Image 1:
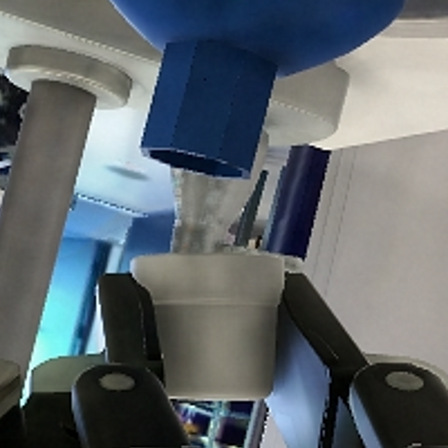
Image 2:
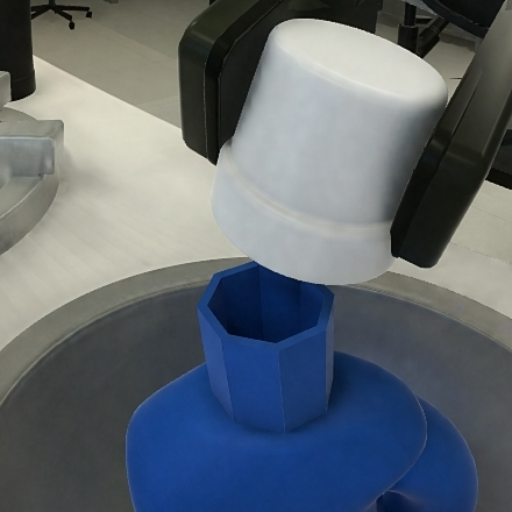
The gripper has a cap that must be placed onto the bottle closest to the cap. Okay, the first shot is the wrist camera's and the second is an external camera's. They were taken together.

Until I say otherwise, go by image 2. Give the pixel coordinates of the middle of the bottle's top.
[266, 300]
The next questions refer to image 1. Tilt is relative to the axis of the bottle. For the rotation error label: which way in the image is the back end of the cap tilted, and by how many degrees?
Right, 13°
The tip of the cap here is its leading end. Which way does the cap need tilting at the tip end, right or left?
Right
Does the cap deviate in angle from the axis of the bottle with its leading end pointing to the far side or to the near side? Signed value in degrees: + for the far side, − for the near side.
0
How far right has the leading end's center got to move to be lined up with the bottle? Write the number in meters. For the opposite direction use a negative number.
-0.0056
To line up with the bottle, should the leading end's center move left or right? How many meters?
left, 0.0056 m
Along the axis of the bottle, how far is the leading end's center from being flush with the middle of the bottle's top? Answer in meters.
0.0152 m
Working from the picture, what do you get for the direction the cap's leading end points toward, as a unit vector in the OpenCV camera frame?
[0.01, -1.00, 0.07]
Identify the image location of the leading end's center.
[206, 258]
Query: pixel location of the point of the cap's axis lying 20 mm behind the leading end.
[206, 378]
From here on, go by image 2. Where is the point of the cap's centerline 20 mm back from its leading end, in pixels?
[355, 77]
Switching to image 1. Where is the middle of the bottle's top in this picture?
[195, 164]
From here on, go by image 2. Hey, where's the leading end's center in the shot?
[306, 217]
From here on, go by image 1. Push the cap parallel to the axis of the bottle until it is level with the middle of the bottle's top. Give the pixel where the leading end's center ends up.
[228, 171]
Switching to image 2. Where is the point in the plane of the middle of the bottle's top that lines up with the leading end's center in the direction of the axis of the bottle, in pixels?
[305, 307]
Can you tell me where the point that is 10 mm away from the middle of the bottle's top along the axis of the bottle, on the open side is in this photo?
[264, 243]
